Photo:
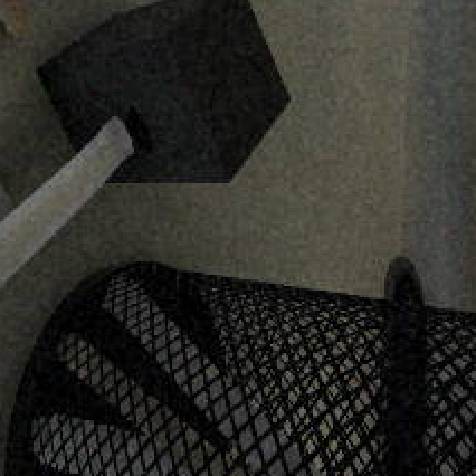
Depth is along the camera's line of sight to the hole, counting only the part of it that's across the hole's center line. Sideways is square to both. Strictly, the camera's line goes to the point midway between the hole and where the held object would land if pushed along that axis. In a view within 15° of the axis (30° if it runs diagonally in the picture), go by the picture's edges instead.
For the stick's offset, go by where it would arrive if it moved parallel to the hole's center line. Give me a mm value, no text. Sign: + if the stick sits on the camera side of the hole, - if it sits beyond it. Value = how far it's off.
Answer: -3.3
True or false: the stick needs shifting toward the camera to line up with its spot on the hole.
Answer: True
